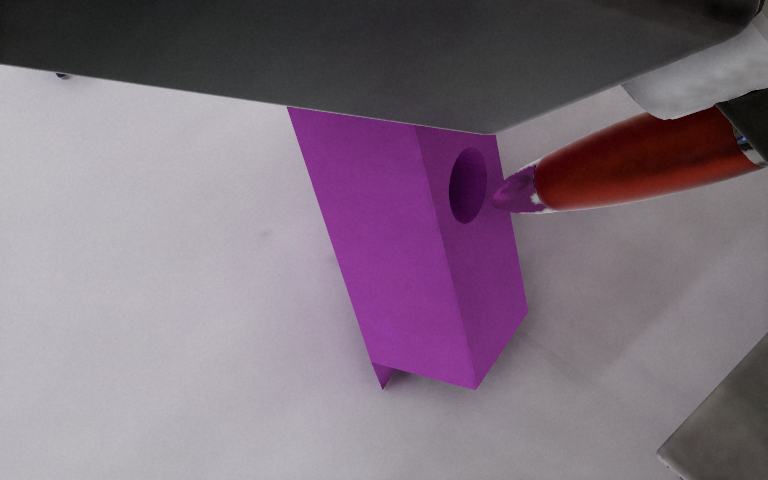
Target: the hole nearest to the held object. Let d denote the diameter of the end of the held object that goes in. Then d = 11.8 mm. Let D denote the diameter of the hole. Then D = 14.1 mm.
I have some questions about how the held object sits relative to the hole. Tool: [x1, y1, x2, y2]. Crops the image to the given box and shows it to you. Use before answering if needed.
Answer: [340, 30, 660, 350]
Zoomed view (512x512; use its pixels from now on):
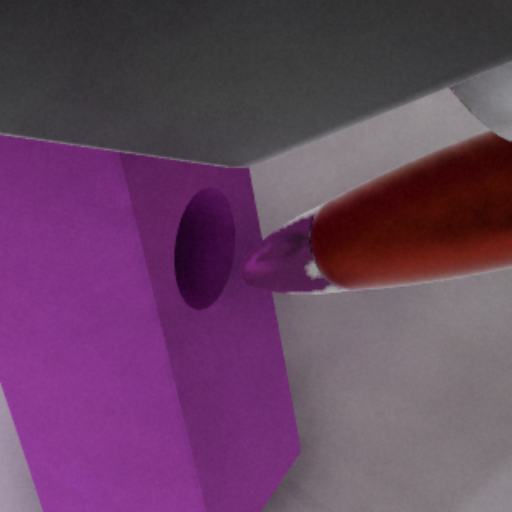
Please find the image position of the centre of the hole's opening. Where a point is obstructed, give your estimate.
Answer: (205, 248)
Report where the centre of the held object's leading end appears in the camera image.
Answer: (251, 272)
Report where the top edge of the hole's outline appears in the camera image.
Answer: (213, 187)
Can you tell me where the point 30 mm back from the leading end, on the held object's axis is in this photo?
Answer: (451, 215)
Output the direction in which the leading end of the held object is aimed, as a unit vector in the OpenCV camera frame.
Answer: [-0.55, 0.15, 0.82]
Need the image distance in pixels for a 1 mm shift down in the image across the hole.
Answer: 8.8
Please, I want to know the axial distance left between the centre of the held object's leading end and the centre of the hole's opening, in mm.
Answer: 3 mm
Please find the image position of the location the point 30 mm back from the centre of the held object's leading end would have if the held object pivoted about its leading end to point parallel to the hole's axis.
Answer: (507, 302)
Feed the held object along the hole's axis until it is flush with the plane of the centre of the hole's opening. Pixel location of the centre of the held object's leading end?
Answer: (229, 269)
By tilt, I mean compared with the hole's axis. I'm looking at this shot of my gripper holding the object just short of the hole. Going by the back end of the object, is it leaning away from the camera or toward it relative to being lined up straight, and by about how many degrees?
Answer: Toward the camera, 23°
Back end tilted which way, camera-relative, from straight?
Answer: Toward the camera.
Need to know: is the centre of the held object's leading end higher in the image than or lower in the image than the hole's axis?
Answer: Lower
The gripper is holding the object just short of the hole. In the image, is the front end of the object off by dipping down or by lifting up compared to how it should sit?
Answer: down
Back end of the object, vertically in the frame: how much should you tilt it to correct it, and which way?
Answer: 15°, down
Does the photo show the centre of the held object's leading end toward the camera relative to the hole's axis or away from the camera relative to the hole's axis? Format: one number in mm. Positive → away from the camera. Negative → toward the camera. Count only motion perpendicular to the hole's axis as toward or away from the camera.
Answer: 6
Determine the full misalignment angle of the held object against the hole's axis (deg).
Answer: 27°
